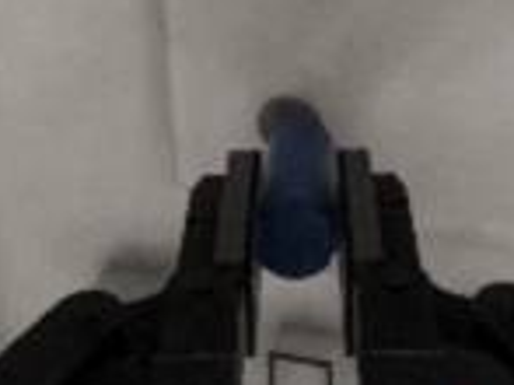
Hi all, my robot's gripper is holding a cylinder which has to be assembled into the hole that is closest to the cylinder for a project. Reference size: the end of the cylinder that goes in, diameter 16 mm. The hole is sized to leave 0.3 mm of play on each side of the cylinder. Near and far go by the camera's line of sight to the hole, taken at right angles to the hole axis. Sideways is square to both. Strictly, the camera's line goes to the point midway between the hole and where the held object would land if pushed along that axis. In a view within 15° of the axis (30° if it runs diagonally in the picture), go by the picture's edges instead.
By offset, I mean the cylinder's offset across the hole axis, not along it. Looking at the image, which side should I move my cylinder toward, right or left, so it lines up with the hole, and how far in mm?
Left, 5.2 mm

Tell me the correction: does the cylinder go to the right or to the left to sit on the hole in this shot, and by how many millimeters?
To the left, 5.2 millimeters

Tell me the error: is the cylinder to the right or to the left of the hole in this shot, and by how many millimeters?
To the right, 5.2 millimeters

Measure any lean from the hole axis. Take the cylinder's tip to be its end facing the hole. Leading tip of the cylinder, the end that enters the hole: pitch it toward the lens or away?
Toward the lens

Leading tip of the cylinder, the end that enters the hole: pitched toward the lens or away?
Away

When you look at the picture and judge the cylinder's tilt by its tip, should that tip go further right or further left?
The tip should go further right.

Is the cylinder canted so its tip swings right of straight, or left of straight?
Left

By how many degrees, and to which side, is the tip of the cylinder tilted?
8° to the left
